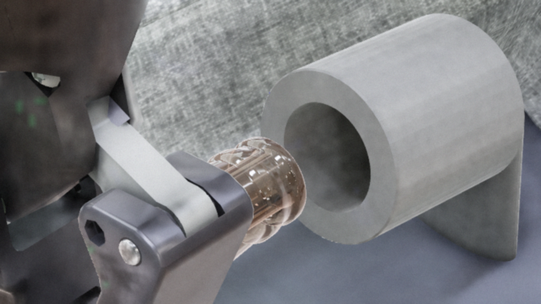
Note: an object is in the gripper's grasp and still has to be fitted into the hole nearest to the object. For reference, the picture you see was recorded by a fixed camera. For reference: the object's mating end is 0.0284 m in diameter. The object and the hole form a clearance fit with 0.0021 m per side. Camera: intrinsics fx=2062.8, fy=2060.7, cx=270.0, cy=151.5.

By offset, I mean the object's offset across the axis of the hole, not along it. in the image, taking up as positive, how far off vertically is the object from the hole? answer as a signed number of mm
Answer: +1 mm
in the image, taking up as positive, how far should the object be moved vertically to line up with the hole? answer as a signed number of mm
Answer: -1 mm
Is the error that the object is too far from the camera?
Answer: Yes
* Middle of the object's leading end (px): [274, 177]
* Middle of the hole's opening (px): [326, 157]
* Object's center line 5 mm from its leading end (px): [261, 184]
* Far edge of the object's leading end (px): [247, 189]
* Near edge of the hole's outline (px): [362, 140]
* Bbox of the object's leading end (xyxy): [239, 134, 309, 219]
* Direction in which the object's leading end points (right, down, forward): [0.66, -0.40, 0.64]
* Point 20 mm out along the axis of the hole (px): [277, 181]
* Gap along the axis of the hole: 18 mm
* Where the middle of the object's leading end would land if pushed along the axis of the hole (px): [317, 156]
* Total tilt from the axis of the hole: 5.0°
